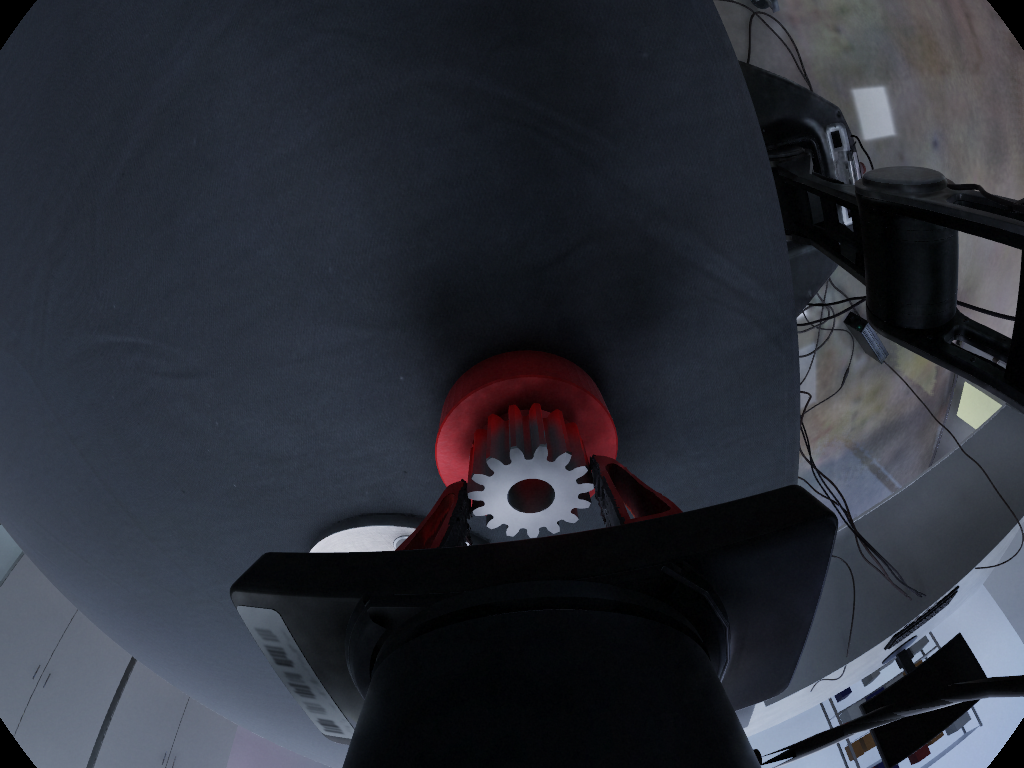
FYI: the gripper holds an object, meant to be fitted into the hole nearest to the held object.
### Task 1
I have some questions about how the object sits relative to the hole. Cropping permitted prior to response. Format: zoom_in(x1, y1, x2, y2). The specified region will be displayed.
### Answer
zoom_in(410, 320, 640, 550)
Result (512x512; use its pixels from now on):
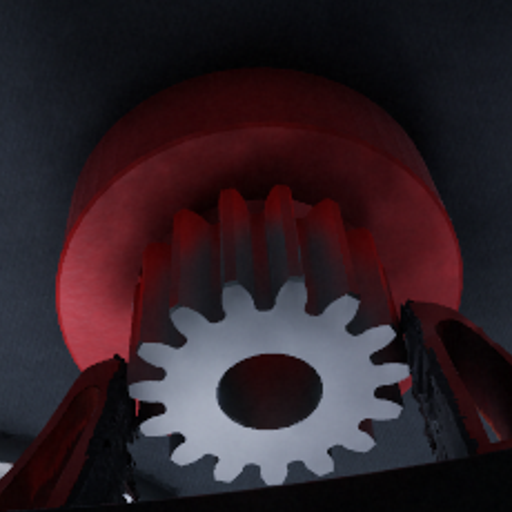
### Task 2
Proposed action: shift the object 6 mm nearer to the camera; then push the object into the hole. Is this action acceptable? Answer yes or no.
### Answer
No. That move goes the wrong way. Shift the object 6 mm further from the camera. Then push it straight in.
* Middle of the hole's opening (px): (261, 308)
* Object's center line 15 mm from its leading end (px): (265, 348)
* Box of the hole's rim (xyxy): [132, 198, 388, 401]
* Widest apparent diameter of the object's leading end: 247 px
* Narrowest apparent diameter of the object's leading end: 198 px
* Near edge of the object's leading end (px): (248, 183)
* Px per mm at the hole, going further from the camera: 4.5
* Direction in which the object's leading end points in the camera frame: [-0.02, -0.47, 0.88]
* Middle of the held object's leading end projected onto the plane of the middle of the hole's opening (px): (259, 280)
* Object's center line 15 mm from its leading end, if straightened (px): (267, 347)
